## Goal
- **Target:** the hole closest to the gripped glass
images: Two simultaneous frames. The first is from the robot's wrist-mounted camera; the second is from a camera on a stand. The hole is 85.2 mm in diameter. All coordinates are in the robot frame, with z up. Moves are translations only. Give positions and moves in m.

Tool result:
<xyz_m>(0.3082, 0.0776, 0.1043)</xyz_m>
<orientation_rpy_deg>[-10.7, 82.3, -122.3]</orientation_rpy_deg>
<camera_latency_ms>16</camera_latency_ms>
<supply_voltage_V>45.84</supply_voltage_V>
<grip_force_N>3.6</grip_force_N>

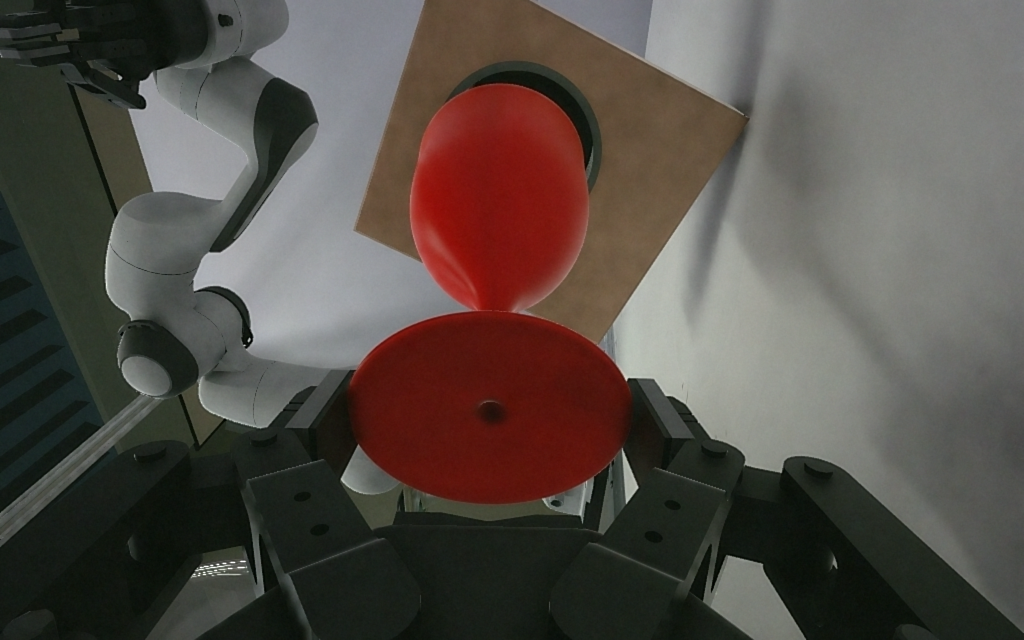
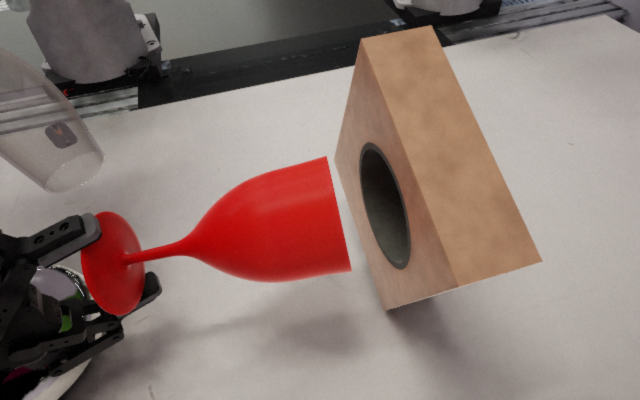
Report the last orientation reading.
[-10.7, 82.3, -122.3]
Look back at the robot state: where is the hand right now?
(0.3082, 0.0776, 0.1043)
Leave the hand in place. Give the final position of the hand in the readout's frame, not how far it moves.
(0.3082, 0.0776, 0.1043)
